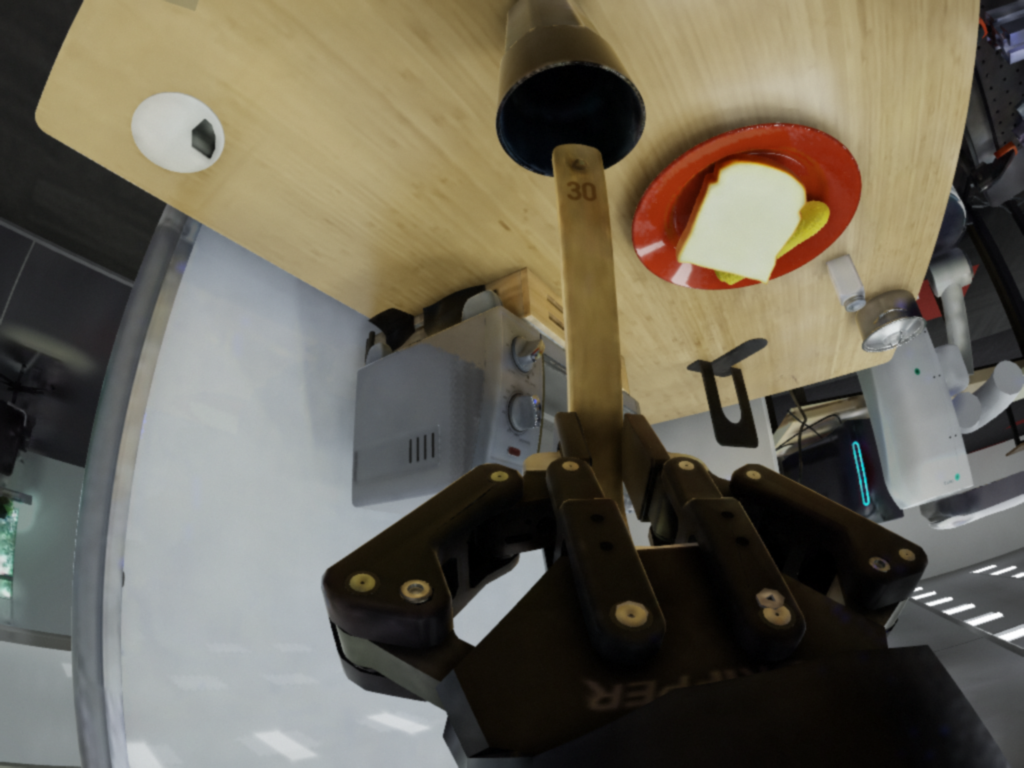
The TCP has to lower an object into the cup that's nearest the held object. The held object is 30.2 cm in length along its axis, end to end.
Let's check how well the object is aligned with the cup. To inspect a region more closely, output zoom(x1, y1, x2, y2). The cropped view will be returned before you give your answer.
zoom(430, 10, 700, 280)
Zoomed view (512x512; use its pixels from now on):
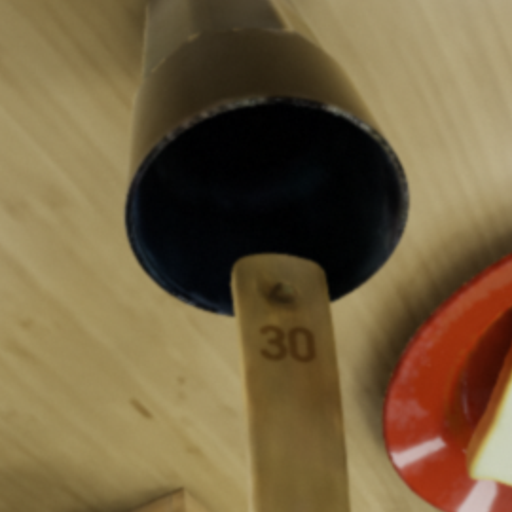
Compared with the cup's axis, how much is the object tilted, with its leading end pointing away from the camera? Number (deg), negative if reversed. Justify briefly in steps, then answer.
Leading end at (275, 262)
50 mm back along its center line: (288, 407)
If it were straight, that would be at (303, 398)
The difference has a component of 6.7 px further from the camera
At about 2.78 px/mm, that's 6.7 / 2.78 = 2.4 mm
Its tail end leans asin(2.4 / 50) = 3° that way, so its leading end points nearer to the camera
So: -3
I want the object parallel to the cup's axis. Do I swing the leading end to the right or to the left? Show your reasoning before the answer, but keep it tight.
Leading end at (275, 262)
50 mm back along its center line: (288, 407)
If it were straight, that would be at (303, 398)
The difference has a component of 16.9 px to the left
At about 4.26 px/mm, that's 16.9 / 4.26 = 4.0 mm
Its tail end leans asin(4.0 / 50) = 5° that way, so its leading end points to the right
So: Left
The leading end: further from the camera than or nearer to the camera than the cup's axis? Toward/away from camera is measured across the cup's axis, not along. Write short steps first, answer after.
Leading end at (275, 262), cup at (269, 218)
Gap along the axis ≈ 11.1 mm
Pushed straight in, it lands at (269, 238)
Its miss has a component of 19.5 px further from the camera
Scale that way ≈ 2.81 px/mm
Offset = 19.5 / 2.81 = 6.9 mm
So: Further
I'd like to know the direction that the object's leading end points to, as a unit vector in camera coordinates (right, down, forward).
[0.01, -0.94, 0.33]
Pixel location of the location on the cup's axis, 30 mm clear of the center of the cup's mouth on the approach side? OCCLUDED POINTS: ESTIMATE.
(285, 289)
